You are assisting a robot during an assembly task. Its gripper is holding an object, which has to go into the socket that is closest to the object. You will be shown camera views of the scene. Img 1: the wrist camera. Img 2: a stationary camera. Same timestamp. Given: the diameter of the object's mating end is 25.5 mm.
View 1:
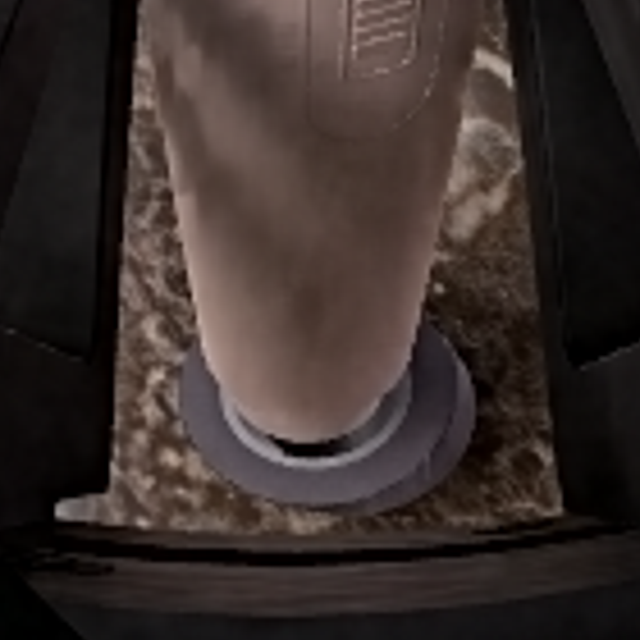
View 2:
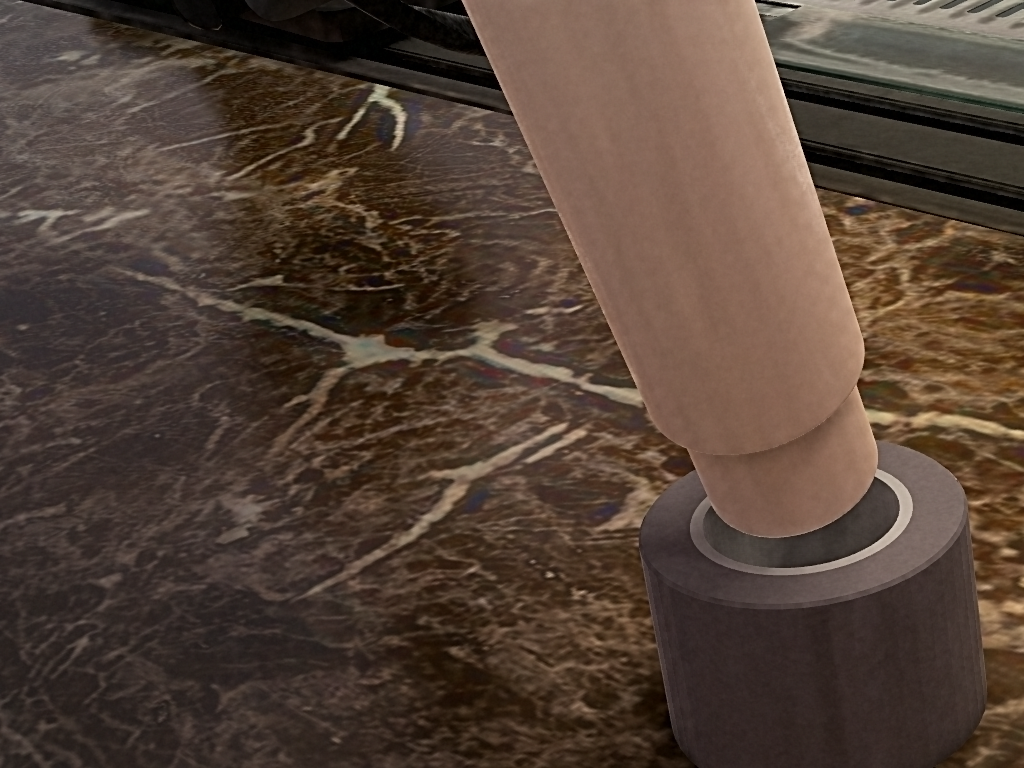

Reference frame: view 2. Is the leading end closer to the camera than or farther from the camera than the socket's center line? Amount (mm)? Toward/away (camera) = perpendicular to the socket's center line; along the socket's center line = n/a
Farther, 0.2 mm
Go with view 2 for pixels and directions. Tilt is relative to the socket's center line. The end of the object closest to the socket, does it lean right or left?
It leans right.
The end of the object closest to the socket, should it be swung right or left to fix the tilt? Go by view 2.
It should be swung left.
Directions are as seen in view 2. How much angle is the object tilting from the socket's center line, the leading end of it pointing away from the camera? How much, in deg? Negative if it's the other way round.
15
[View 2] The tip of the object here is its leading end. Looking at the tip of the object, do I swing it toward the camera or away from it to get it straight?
Toward
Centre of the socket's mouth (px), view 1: [314, 387]
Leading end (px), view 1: [306, 382]
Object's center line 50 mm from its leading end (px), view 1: [308, 257]
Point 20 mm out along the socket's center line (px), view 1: [287, 368]
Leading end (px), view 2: [794, 476]
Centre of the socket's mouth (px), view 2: [800, 515]
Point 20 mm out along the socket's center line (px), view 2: [782, 394]
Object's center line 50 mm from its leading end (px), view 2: [693, 215]
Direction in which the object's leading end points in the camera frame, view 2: [0.34, 0.71, 0.61]
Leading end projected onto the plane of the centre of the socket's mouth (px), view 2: [799, 514]
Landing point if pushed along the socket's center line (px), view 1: [314, 388]
